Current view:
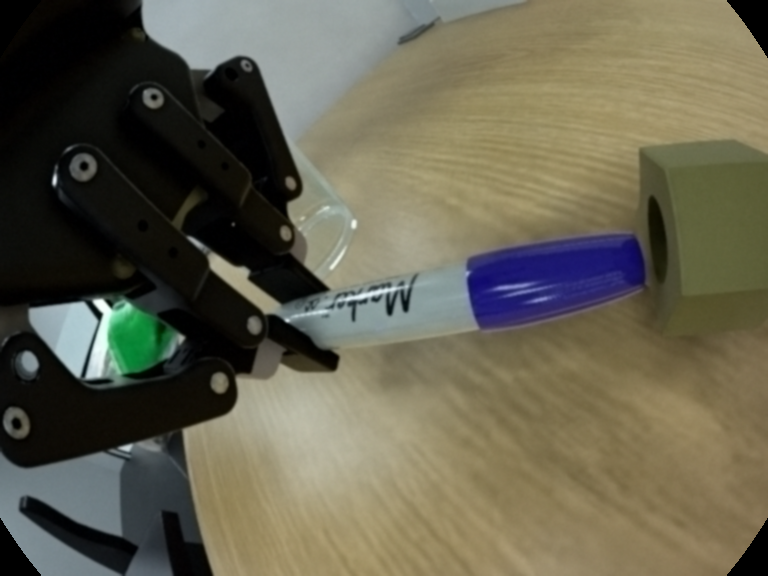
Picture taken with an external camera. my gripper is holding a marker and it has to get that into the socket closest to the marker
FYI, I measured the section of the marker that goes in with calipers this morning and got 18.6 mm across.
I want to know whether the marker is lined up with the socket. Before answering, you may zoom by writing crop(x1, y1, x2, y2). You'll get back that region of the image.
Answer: crop(400, 140, 720, 460)
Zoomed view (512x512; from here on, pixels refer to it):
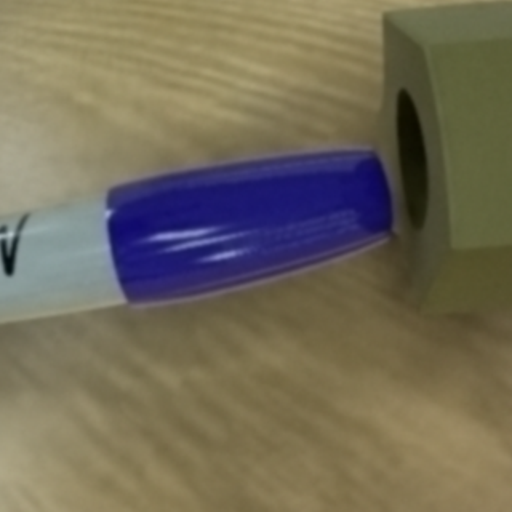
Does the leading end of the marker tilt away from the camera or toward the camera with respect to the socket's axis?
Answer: Away
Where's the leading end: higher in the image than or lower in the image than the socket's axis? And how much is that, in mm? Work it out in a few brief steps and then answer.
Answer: Leading end at [377, 193], socket at [411, 159]
Gap along the axis ≈ 5.2 mm
Pushed straight in, it lands at [405, 191]
Its miss has a component of 31.0 px down in the image
Scale that way ≈ 6.69 px/mm
Offset = 31.0 / 6.69 = 4.6 mm
Final answer: 4.6 mm lower
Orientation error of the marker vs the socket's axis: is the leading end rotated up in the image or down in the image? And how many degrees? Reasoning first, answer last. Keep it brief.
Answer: Leading end at [377, 193]
50 mm back along its center line: [94, 252]
If it were straight, that would be at [104, 218]
The difference has a component of 30.1 px down in the image
At about 5.52 px/mm, that's 30.1 / 5.52 = 5.5 mm
Its back end leans asin(5.5 / 50) = 6° that way, so its leading end points up in the image
Final answer: 6° up
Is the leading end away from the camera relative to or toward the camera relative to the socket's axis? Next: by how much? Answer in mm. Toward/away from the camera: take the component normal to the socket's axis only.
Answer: 7.2 mm away
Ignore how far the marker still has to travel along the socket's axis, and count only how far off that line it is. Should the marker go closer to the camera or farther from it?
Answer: Closer
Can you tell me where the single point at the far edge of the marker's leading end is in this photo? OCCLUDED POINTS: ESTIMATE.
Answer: [364, 194]
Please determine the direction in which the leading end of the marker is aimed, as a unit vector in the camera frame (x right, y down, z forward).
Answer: [0.85, -0.19, -0.49]
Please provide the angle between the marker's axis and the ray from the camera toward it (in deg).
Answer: 73
